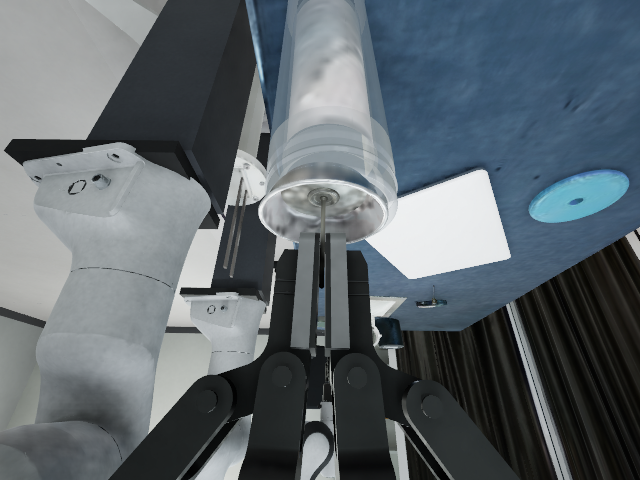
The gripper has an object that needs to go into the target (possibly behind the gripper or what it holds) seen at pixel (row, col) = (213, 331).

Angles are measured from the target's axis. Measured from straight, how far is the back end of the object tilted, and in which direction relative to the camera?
4°, away from the camera
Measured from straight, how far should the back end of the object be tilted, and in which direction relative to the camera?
4°, toward the camera
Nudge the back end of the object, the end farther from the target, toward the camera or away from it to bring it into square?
Toward the camera
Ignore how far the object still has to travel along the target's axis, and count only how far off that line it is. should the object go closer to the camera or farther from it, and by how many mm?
farther from the camera, 25 mm
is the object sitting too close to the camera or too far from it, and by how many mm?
too close to the camera, 25 mm
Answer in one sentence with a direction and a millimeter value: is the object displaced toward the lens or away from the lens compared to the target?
It is displaced 25 mm toward the lens.
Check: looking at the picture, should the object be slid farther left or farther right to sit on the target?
Farther right
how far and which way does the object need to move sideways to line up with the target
3 mm right
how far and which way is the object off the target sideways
3 mm left
